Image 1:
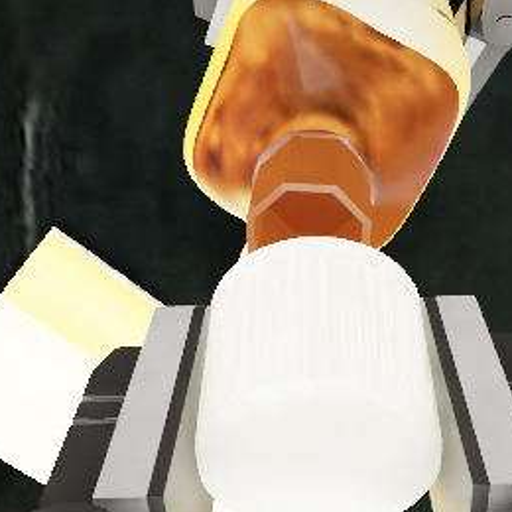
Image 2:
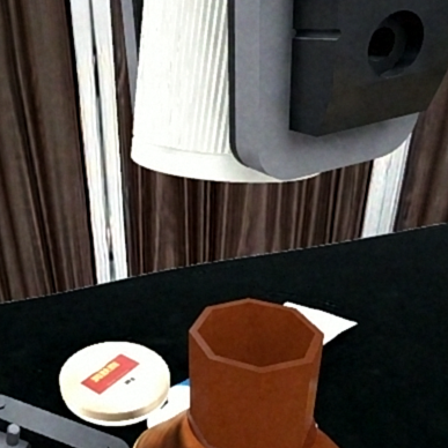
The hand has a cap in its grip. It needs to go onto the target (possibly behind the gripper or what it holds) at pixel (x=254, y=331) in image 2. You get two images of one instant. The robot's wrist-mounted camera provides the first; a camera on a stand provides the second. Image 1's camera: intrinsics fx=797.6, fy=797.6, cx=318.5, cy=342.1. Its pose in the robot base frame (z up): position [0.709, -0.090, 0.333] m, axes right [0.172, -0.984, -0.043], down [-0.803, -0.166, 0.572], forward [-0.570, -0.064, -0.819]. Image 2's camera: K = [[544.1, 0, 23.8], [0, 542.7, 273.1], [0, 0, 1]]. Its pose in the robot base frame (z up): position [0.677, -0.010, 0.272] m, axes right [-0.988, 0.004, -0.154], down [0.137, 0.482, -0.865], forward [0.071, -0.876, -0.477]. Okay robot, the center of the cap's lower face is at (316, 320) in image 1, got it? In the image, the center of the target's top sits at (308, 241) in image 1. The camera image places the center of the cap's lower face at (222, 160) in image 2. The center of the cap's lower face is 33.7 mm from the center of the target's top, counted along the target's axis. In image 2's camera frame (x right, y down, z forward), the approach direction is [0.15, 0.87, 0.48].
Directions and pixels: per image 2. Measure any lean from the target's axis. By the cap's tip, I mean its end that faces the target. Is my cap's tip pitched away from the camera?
No.
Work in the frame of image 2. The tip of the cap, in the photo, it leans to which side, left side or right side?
left
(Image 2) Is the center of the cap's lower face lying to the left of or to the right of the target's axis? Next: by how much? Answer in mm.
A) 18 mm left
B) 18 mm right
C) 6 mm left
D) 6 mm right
C
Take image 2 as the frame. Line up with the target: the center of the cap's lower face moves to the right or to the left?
right
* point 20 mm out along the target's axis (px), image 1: (301, 301)
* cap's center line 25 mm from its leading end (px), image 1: (318, 468)
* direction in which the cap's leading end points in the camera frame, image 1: [-0.02, -0.70, 0.71]
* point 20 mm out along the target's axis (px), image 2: (259, 236)
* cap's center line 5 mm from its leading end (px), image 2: (226, 129)
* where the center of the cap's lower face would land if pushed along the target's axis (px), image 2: (218, 330)
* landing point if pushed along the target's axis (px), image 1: (325, 213)
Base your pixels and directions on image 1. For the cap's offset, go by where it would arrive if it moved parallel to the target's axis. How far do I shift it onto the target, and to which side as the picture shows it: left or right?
2 mm to the left
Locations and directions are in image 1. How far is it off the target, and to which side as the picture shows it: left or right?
2 mm to the right
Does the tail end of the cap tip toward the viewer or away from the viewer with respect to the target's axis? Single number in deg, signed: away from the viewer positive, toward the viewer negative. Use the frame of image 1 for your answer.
9
